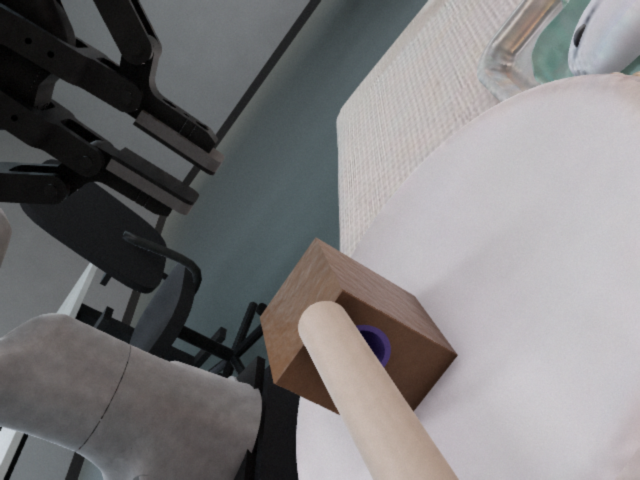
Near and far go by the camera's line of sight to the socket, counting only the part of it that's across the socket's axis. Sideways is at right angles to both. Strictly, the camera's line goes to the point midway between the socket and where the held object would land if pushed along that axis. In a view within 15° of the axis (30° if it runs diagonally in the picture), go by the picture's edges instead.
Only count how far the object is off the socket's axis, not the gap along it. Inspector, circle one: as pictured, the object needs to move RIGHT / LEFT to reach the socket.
Right
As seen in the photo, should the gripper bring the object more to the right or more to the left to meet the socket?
It should bring it more to the right.
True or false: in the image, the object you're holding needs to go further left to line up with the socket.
False
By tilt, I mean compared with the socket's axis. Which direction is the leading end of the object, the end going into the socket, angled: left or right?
left
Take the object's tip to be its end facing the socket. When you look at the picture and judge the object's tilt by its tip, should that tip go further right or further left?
The tip should go further right.
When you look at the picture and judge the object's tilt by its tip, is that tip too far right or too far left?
The tip is too far left.
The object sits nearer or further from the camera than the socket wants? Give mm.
Nearer, 18.6 mm.
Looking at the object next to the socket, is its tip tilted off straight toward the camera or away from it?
Its tip is tilted off toward the camera.
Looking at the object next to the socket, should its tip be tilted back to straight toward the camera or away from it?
Its tip should be tilted back away from the camera.
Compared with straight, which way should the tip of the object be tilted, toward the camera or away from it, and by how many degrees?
Away from the camera, 4°
